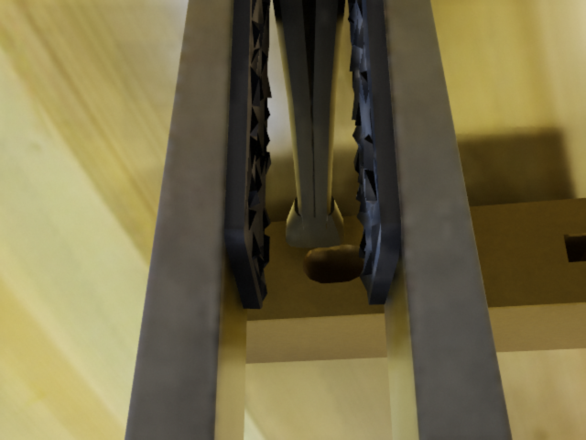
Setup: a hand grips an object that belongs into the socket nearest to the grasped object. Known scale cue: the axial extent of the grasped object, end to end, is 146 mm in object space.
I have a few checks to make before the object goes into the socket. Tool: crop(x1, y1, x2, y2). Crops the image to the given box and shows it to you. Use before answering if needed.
crop(180, 80, 410, 310)
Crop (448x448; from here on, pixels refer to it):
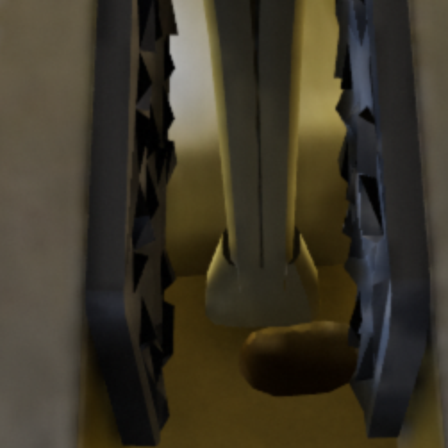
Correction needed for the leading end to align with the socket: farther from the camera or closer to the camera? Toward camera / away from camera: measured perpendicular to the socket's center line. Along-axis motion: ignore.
Closer
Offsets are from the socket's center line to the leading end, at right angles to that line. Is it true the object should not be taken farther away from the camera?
Yes
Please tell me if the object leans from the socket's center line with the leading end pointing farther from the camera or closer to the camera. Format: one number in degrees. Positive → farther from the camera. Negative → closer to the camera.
-10
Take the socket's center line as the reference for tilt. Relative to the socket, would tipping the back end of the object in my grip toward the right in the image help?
No
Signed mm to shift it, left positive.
-3 mm
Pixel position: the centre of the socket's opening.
[301, 358]
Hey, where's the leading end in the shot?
[262, 313]
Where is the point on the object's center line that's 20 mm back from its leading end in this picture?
[260, 199]
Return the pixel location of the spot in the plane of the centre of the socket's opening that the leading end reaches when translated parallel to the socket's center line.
[267, 325]
